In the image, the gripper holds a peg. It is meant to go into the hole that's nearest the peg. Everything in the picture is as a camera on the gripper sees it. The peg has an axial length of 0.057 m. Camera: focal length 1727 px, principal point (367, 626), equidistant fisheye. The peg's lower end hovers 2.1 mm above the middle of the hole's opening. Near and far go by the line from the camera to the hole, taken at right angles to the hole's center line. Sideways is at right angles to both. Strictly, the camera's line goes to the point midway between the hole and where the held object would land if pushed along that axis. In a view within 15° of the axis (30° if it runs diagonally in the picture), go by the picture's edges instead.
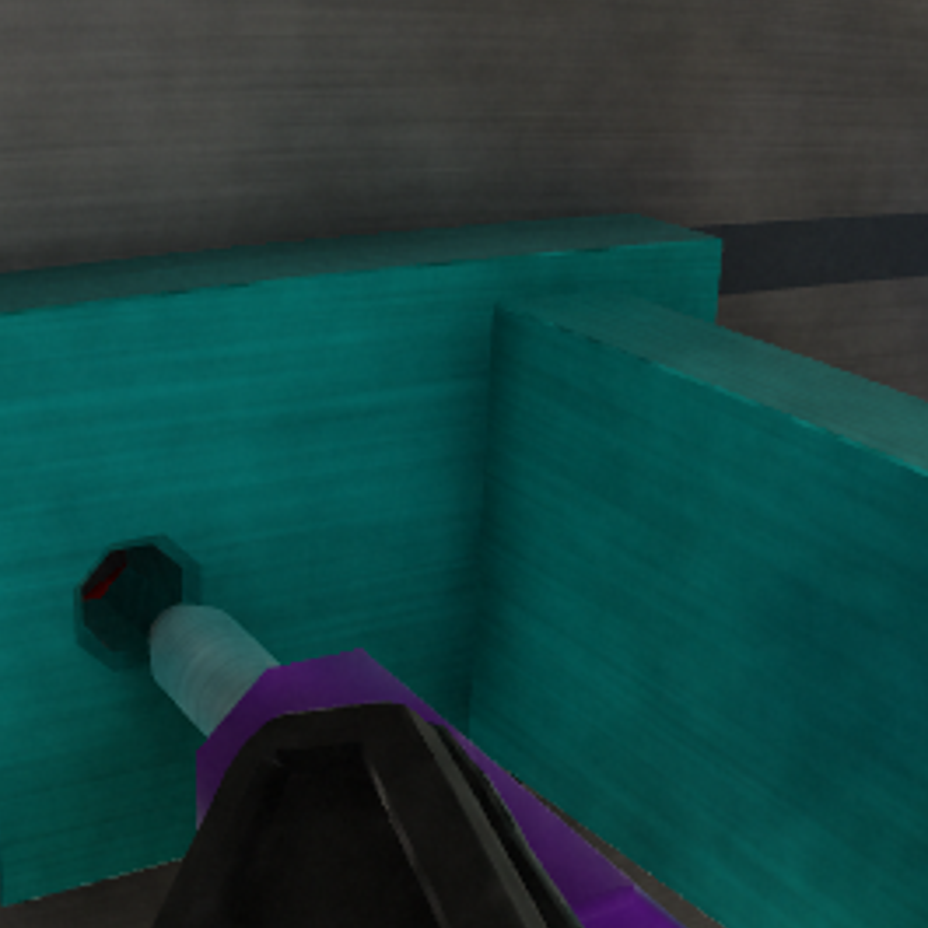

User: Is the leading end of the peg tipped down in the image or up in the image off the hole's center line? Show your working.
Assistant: Leading end at (176, 631)
10 mm back along its center line: (227, 684)
If it were straight, that would be at (232, 678)
The difference has a component of 7.5 px down in the image
At about 12.75 px/mm, that's 7.5 / 12.75 = 0.6 mm
Its rear end leans asin(0.6 / 10) = 3° that way, so its leading end points up in the image
=> Up
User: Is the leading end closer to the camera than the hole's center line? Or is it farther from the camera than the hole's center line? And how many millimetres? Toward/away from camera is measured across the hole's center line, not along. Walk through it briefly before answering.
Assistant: Leading end at (176, 631), hole at (138, 602)
Gap along the axis ≈ 2.1 mm
Pushed straight in, it lands at (165, 622)
Its miss has a component of 32.9 px farther from the camera
Scale that way ≈ 9.97 px/mm
Offset = 32.9 / 9.97 = 3.3 mm
=> Farther, 3.3 mm
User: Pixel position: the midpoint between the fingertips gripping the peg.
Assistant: (549, 794)
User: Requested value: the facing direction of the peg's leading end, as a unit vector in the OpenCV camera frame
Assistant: [-0.49, -0.41, 0.77]
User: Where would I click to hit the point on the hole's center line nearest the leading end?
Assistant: (149, 612)
